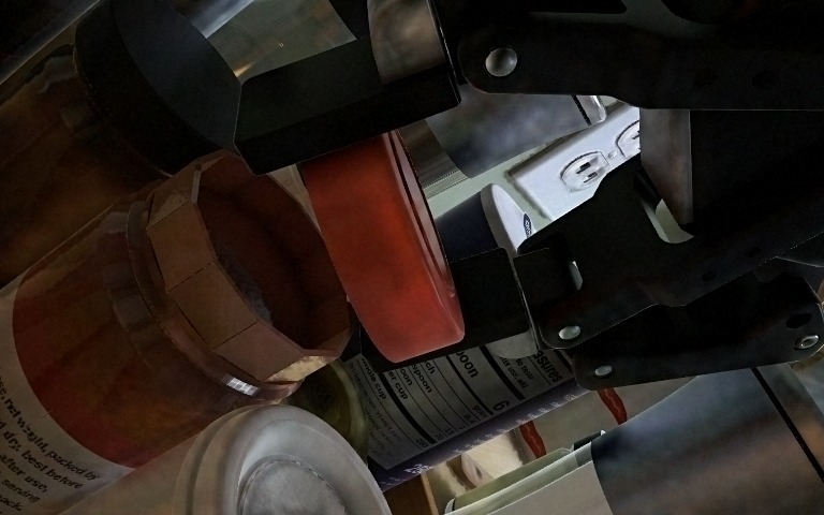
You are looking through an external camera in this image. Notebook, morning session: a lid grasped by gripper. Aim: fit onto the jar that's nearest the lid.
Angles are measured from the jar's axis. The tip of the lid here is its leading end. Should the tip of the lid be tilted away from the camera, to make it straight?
Yes
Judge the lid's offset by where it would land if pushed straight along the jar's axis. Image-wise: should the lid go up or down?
Up
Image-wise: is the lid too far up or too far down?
Too far down
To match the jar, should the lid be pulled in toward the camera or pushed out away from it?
Pulled in
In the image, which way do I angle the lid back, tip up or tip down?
Tip down
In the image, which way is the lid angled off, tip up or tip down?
Tip up
